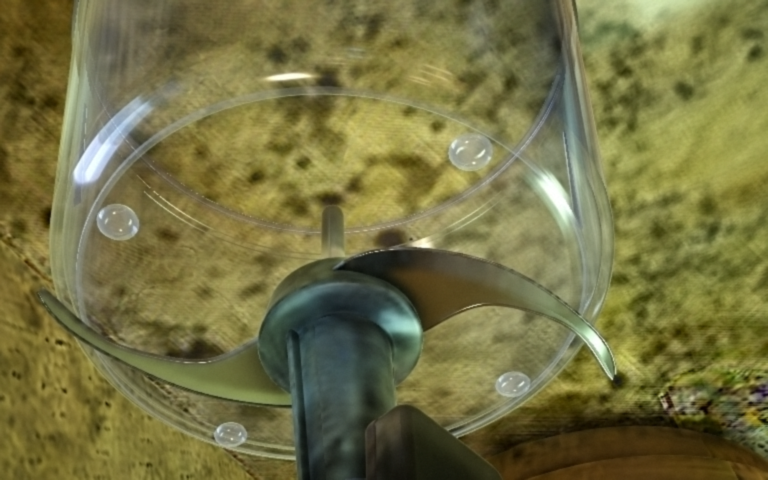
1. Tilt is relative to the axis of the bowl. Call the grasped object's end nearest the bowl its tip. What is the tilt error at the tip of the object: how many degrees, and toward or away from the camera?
10° away from the camera
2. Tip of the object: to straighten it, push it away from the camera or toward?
Toward
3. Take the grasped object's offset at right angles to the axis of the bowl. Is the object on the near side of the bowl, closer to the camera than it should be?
Yes
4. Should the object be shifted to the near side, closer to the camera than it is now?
No
